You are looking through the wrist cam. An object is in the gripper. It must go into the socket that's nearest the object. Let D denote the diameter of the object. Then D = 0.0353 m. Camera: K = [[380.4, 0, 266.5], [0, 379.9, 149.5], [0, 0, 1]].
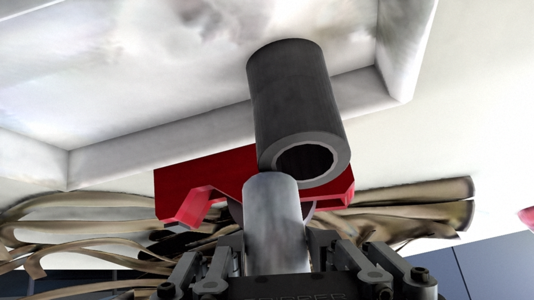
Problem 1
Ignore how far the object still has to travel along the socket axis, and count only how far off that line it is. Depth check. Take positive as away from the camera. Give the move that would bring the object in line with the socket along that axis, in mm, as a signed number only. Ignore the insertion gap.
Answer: -14.9
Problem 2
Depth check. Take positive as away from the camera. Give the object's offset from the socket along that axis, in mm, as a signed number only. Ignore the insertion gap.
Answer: +14.9
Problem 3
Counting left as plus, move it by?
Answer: -23.9 mm
